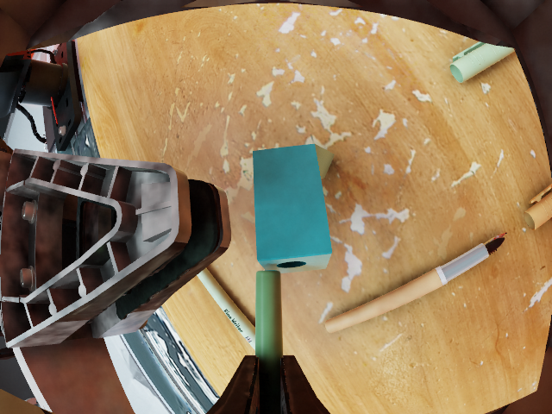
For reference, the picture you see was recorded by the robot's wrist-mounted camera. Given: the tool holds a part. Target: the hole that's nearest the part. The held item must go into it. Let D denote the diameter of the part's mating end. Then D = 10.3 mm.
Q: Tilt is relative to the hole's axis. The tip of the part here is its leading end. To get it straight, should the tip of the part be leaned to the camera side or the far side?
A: Lean it 9° to the far side.

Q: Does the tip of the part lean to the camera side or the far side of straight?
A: It leans to the camera side, by 9°.

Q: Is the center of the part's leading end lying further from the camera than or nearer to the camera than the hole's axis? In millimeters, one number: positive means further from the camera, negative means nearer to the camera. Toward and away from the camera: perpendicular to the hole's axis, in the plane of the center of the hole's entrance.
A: -3

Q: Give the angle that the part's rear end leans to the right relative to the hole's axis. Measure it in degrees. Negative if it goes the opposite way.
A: -4
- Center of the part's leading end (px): (268, 270)
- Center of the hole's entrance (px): (291, 264)
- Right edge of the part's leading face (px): (280, 270)
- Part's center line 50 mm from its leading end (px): (269, 395)
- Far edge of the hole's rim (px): (291, 267)
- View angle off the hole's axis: 78 degrees
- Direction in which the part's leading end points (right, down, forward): [-0.01, -0.96, 0.27]
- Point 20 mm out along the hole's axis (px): (295, 316)
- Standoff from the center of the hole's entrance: 2 mm
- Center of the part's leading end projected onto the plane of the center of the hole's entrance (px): (267, 265)
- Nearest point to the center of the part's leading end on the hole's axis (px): (291, 270)
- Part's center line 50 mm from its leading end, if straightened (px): (277, 401)
